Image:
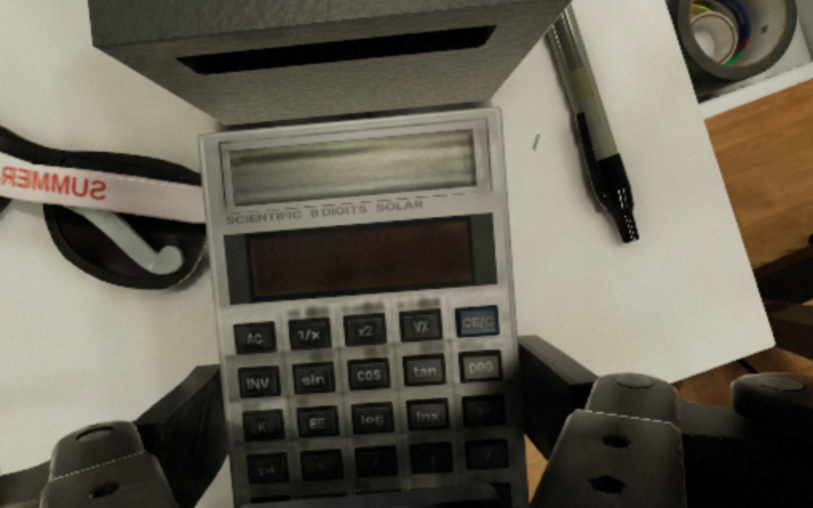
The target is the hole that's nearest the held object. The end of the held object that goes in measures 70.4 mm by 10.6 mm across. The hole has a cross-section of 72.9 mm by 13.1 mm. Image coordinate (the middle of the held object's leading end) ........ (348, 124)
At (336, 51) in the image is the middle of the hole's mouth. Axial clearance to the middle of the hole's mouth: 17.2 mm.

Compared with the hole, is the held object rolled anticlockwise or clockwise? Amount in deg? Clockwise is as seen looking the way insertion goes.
0°
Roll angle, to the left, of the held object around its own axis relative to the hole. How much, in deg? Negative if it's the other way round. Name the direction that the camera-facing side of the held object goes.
0
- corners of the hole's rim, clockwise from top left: (174, 57), (498, 24), (485, 46), (197, 75)
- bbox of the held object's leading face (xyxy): [200, 105, 499, 140]
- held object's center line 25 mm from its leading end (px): (357, 228)
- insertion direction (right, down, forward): [-0.09, -1.00, -0.04]
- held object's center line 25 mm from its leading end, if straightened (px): (357, 228)
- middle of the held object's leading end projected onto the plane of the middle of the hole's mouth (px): (342, 51)
